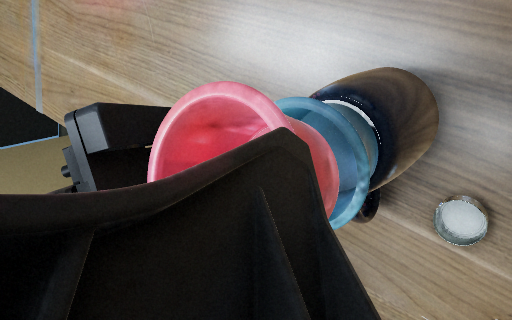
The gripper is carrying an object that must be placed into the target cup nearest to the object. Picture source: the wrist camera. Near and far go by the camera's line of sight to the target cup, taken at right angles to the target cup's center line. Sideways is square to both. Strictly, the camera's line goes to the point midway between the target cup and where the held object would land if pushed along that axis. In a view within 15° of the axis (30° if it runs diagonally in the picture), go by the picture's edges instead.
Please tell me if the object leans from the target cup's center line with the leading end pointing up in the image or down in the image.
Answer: down

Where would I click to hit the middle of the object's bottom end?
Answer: (284, 179)

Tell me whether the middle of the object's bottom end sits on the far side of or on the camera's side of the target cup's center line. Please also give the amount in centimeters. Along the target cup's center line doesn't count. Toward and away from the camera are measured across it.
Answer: camera's side, 1.51 cm

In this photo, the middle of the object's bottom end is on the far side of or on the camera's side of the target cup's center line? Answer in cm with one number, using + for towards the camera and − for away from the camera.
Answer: 1.51

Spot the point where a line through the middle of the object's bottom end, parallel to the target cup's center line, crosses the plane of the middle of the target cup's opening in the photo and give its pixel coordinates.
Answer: (321, 158)

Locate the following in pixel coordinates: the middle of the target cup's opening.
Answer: (298, 168)

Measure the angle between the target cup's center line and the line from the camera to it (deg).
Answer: 33°
